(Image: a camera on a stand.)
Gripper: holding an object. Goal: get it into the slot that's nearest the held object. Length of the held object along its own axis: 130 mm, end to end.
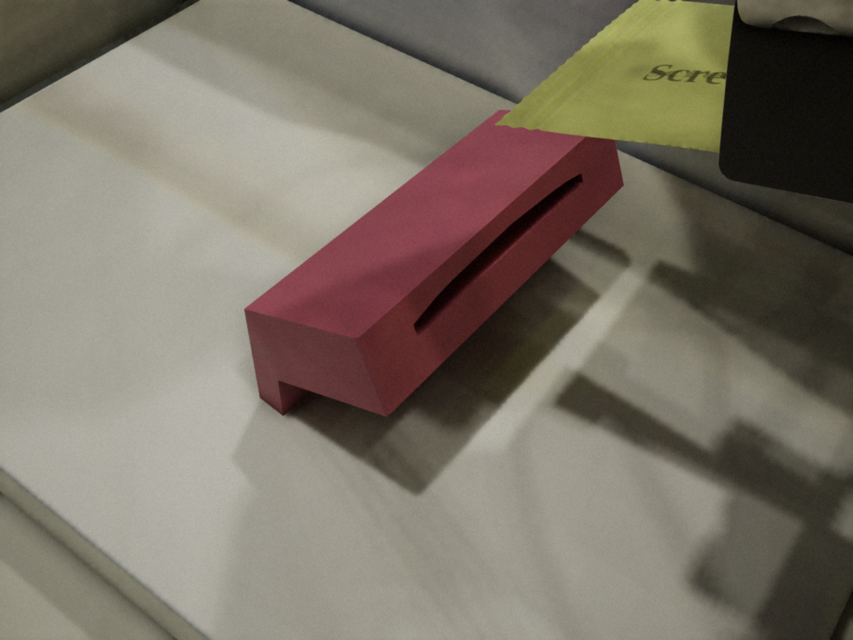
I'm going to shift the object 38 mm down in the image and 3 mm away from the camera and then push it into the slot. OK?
Not yet. Swing the object's rear end 6° up in the image and 8° toward the camera, pivoting on its leading end. Then make that move, and guide it straight in.

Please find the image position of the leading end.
[573, 54]

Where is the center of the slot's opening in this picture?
[504, 243]

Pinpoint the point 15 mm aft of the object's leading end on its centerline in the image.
[646, 63]

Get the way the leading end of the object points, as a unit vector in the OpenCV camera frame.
[-0.81, -0.26, 0.53]

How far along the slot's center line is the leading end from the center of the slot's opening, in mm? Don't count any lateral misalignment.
16 mm

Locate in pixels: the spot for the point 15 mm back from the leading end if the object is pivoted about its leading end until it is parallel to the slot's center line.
[642, 53]

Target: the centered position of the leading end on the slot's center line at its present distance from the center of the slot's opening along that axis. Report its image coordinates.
[565, 251]

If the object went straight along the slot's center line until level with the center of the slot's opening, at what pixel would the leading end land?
[509, 55]
